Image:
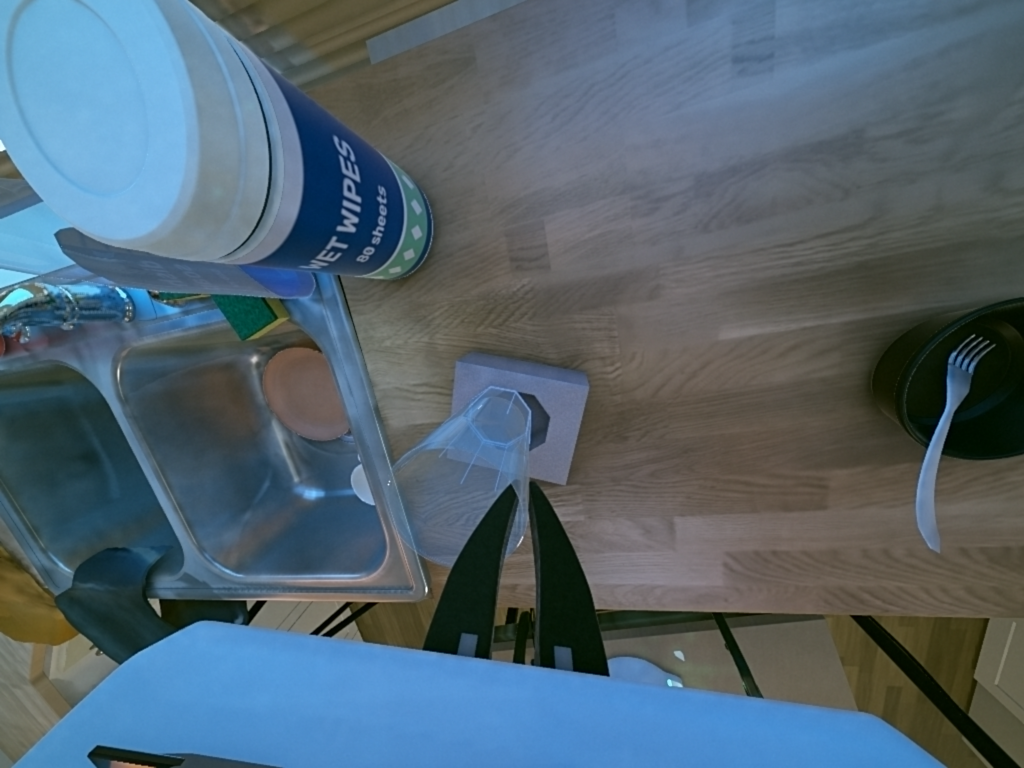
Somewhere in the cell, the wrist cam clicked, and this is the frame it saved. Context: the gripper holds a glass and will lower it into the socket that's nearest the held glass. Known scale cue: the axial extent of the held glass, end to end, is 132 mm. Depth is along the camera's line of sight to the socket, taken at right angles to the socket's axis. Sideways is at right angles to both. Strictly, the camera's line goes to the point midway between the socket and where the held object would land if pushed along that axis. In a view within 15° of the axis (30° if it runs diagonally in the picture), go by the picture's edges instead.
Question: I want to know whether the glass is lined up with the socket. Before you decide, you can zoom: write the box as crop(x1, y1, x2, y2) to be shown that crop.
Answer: crop(380, 340, 580, 540)
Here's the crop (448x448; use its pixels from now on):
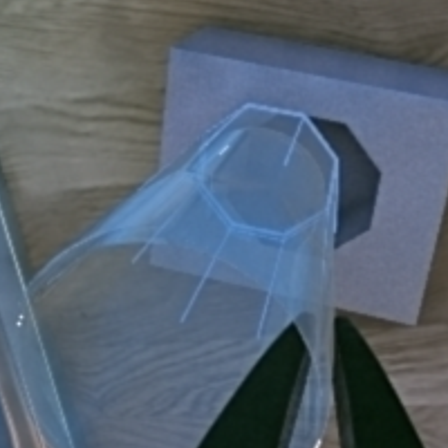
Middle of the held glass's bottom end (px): (267, 170)
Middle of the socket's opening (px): (302, 186)
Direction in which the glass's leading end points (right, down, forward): [0.15, -0.29, 0.95]
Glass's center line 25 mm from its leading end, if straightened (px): (254, 195)
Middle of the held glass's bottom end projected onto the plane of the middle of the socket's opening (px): (269, 168)
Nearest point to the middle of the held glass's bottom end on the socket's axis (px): (301, 189)
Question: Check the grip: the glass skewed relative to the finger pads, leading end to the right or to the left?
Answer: Right
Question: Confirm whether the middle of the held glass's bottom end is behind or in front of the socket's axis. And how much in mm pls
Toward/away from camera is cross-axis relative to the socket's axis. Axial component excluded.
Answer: 1.1 mm in front
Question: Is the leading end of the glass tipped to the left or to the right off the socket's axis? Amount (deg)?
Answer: 1 degree left
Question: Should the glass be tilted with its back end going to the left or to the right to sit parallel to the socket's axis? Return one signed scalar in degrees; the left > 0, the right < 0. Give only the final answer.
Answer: 1
